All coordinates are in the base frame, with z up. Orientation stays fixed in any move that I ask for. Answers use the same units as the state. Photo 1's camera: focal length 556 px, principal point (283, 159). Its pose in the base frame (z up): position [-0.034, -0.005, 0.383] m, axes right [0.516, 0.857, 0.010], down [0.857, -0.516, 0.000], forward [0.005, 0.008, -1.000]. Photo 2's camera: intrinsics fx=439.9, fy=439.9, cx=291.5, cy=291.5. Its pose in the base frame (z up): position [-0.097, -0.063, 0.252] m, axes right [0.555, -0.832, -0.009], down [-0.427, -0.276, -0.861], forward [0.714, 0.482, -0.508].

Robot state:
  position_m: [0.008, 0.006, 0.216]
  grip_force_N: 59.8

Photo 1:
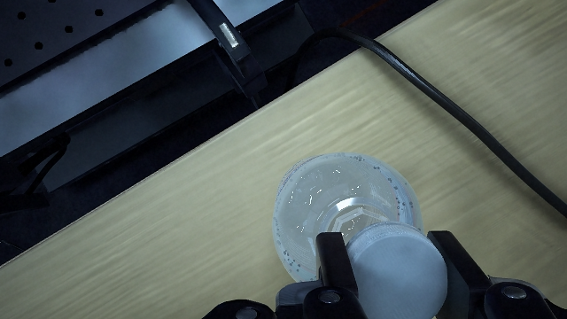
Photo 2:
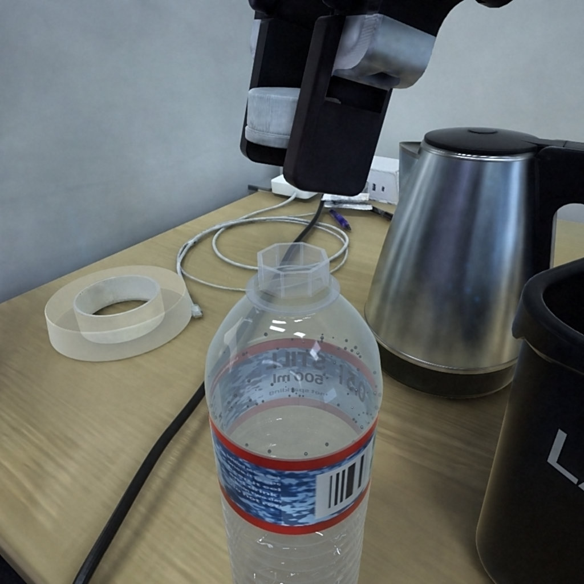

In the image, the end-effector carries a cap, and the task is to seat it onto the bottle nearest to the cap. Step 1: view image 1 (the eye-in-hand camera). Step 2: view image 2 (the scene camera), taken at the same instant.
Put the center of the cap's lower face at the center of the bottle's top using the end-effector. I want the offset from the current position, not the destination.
[-0.003, 0.000, -0.035]
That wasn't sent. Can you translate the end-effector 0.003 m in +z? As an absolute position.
[0.008, 0.006, 0.219]
